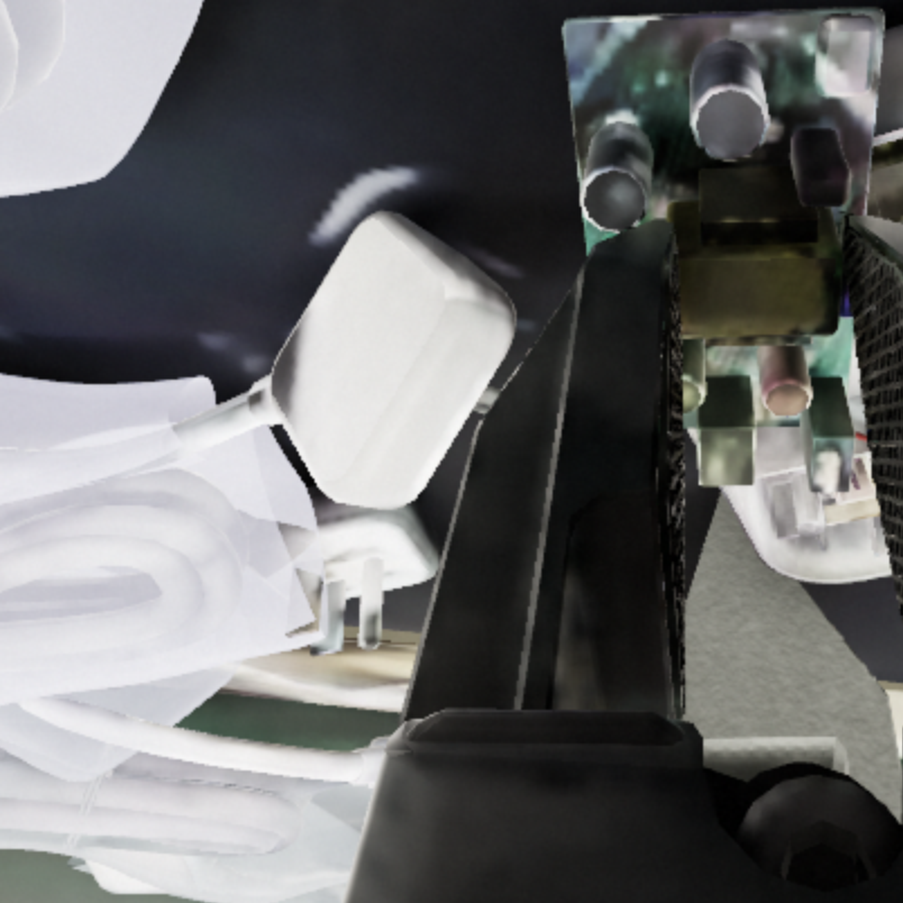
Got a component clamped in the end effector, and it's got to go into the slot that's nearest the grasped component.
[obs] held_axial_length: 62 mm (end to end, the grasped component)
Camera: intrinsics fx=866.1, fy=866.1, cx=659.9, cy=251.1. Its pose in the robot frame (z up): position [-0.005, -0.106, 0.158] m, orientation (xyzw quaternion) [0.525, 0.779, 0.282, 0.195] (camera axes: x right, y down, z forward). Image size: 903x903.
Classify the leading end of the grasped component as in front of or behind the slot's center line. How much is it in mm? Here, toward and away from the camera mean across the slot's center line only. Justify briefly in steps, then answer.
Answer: Leading end at (726, 457), slot at (737, 797)
Gap along the axis ≈ 63.9 mm
Pushed straight in, it lands at (737, 663)
Its miss has a component of 132.8 px away from the viewer
Scale that way ≈ 5.94 px/mm
Offset = 132.8 / 5.94 = 22.4 mm
So: 22.4 mm behind
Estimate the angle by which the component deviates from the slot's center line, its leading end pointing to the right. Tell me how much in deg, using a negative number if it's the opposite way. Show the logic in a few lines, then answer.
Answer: Leading end at (726, 457)
50 mm back along its center line: (726, 137)
If it were straight, that would be at (710, 166)
The difference has a component of 18.3 px to the right
At about 9.32 px/mm, that's 18.3 / 9.32 = 2.0 mm
Its tail end leans asin(2.0 / 50) = 2° that way, so its leading end points to the left
So: -2
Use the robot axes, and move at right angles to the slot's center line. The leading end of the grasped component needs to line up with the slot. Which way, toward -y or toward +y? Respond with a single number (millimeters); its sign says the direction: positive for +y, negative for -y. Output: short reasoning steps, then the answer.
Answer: Move to the right ≈ -1.5 mm, along [-0.45, 0.89, 0.00]
Move away from the viewer ≈ -22.4 mm, along [0.00, 0.00, -1.00]
y: -1.5 × 0.89 + -22.4 × 0.0 = -1.3 mm
So: -1.3
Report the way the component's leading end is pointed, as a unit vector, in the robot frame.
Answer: [0.90, 0.41, 0.12]
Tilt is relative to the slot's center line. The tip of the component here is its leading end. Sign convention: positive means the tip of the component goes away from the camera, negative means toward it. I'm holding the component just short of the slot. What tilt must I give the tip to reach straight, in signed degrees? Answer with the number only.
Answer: 7
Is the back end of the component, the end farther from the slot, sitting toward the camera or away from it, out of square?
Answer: Away from it
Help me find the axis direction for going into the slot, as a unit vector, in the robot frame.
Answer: [0.89, 0.45, 0.00]
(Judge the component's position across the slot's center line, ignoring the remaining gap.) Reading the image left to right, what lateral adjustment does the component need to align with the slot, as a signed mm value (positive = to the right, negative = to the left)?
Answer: -1.5 mm
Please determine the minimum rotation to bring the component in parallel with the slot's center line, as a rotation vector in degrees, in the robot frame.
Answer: [-3, 6, 2]
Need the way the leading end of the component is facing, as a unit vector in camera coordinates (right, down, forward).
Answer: [0.04, 0.84, 0.55]
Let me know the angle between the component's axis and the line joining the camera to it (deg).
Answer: 43
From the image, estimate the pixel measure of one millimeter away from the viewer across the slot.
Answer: 6.7
